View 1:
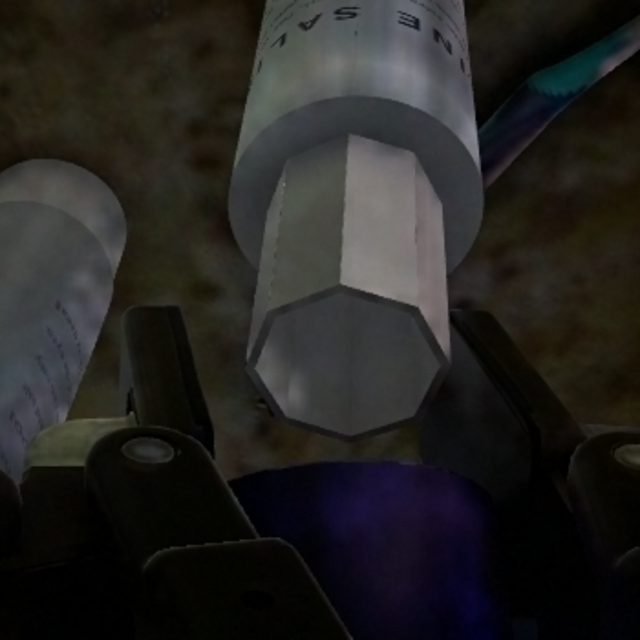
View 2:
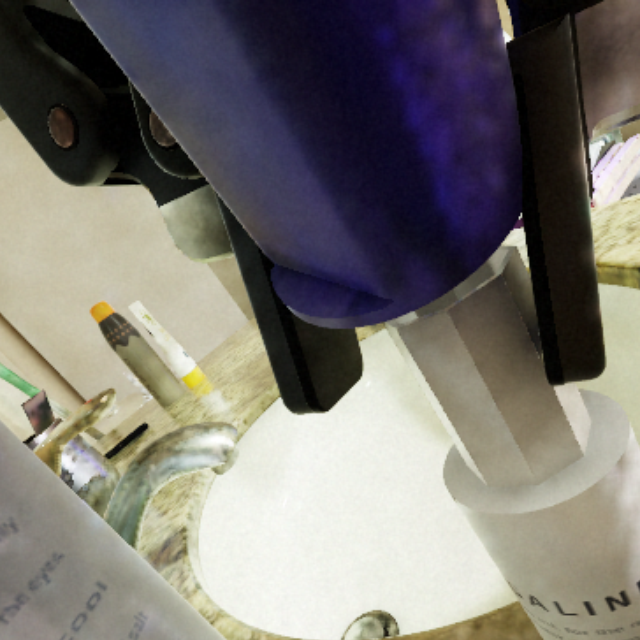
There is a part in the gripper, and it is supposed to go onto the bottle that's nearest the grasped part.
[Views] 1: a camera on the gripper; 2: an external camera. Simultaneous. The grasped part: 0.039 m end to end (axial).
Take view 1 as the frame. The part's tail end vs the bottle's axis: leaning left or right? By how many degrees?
8° right
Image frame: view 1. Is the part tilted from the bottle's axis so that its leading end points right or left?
left
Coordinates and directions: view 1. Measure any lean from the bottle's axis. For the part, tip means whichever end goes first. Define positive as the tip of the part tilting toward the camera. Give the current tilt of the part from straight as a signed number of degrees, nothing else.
26
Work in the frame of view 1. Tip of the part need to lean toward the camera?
No
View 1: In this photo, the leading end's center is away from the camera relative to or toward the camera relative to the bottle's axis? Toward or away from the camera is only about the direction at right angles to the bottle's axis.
away
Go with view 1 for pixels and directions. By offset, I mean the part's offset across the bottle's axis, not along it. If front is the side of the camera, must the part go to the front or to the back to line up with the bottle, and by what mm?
To the front, 11 mm.
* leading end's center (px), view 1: [334, 517]
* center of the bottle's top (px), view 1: [346, 367]
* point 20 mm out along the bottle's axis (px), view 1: [341, 483]
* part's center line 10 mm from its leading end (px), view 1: [342, 602]
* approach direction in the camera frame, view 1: [0.20, -0.58, 0.79]
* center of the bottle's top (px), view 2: [444, 284]
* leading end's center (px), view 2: [389, 223]
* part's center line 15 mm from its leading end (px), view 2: [337, 117]
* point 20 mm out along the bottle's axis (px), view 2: [383, 167]
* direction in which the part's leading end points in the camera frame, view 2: [0.48, 0.46, 0.75]
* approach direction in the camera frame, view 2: [0.54, 0.74, 0.39]
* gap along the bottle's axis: 14 mm
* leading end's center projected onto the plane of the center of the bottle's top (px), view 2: [437, 312]
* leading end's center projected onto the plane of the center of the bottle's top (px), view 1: [338, 435]
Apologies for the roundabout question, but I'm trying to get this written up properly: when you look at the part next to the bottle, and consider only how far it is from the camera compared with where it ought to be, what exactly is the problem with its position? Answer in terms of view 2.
It's too close to the camera
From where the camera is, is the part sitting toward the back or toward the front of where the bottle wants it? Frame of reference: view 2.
front
